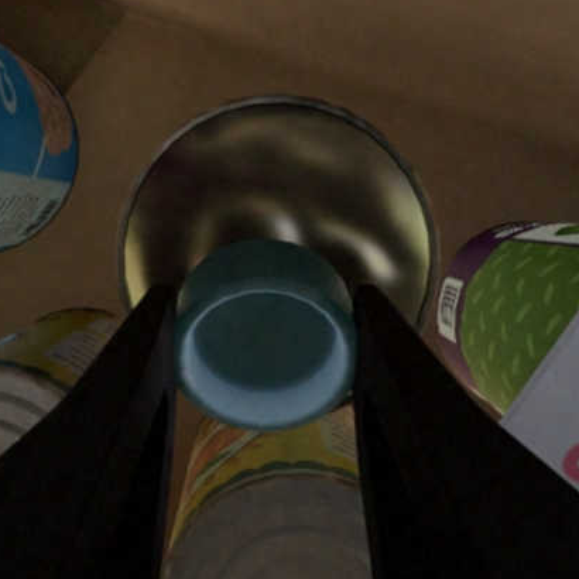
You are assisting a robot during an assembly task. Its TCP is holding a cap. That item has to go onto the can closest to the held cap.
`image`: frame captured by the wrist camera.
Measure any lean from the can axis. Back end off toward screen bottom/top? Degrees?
Toward screen bottom, 27°
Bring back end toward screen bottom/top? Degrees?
Toward screen top, 27°
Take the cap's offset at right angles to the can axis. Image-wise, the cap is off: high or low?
Low
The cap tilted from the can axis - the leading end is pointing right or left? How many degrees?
0°
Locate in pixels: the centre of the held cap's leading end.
(263, 315)
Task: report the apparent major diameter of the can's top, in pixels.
307 px
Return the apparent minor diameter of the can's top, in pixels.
303 px
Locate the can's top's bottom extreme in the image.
(276, 410)
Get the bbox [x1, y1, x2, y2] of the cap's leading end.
[176, 238, 351, 385]
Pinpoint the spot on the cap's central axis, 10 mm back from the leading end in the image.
(264, 354)
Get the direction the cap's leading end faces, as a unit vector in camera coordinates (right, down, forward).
[0.04, -0.40, 0.92]
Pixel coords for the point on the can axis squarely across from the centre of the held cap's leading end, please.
(278, 259)
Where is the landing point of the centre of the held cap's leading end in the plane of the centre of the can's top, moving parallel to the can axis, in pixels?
(262, 306)
